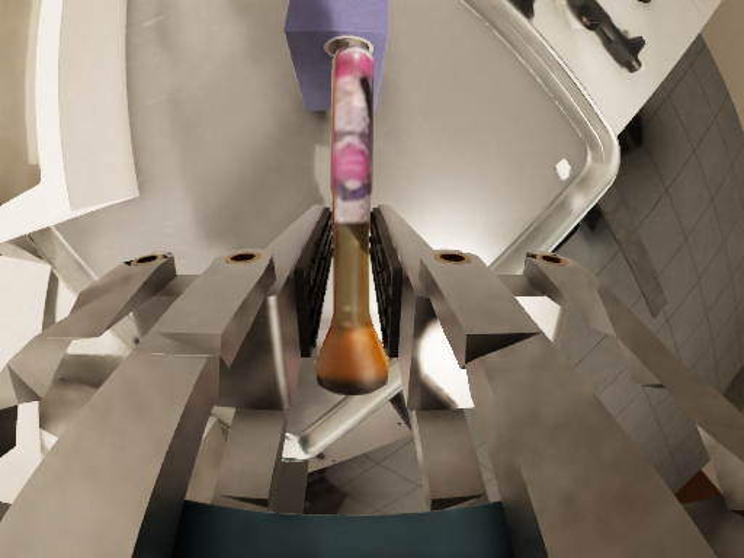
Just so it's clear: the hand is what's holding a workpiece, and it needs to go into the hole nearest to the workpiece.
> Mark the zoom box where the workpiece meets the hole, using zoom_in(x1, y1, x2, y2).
zoom_in(280, 0, 520, 240)
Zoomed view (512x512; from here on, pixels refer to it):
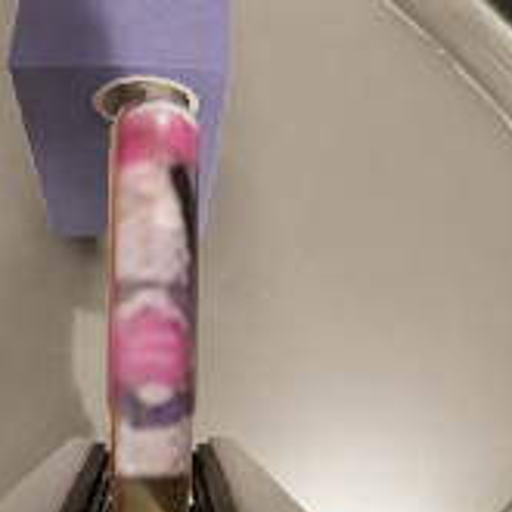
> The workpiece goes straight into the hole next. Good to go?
No. Tilt the workpiece's tail end 2° left and 10° toward the camera, pivoting on its leading end. Shift the workpiece 0.002 m left and 0.013 m away from the camera. Then guide it straight in.
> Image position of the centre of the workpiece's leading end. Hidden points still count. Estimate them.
[156, 109]
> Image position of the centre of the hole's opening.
[145, 102]
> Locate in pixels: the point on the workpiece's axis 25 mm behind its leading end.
[153, 228]
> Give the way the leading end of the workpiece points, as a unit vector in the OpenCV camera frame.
[0.01, -0.98, -0.19]
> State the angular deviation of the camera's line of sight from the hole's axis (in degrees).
53
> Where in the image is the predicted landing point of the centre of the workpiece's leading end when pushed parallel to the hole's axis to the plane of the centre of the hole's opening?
[159, 66]
